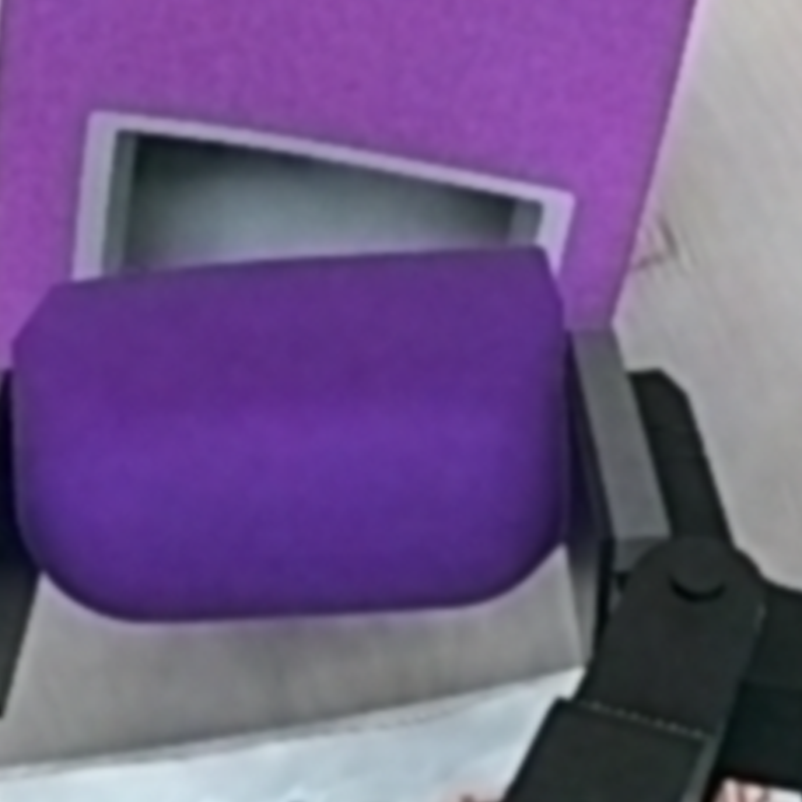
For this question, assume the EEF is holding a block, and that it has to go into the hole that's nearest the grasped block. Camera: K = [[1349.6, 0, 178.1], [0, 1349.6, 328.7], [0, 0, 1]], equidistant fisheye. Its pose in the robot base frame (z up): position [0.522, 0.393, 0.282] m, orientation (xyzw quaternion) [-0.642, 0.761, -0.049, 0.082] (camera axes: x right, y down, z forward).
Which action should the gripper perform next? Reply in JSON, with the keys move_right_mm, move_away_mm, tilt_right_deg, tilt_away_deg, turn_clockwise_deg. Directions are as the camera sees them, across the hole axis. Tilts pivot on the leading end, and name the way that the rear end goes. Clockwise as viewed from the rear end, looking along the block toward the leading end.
{"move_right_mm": -0.3, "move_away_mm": 0.5, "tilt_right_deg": 0, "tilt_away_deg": 2, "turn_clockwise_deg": 15}
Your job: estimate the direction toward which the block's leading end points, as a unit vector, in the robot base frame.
[0.52, -0.17, -0.84]
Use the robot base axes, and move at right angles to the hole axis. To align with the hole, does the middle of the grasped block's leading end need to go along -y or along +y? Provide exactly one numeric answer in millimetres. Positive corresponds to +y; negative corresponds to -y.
0.4
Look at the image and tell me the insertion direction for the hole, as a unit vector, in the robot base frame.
[0.56, -0.17, -0.81]
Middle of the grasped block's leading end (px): (305, 370)
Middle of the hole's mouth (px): (314, 263)
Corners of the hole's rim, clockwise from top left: (116, 122), (548, 200), (497, 397), (92, 324)
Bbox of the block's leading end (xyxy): [48, 237, 552, 488]
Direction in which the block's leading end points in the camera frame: [0.14, -0.38, 0.91]
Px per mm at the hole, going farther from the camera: 6.1
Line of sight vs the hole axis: 22°
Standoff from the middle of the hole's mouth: 36.8 mm
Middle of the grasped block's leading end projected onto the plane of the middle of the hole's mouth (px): (316, 260)
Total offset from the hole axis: 0.6 mm
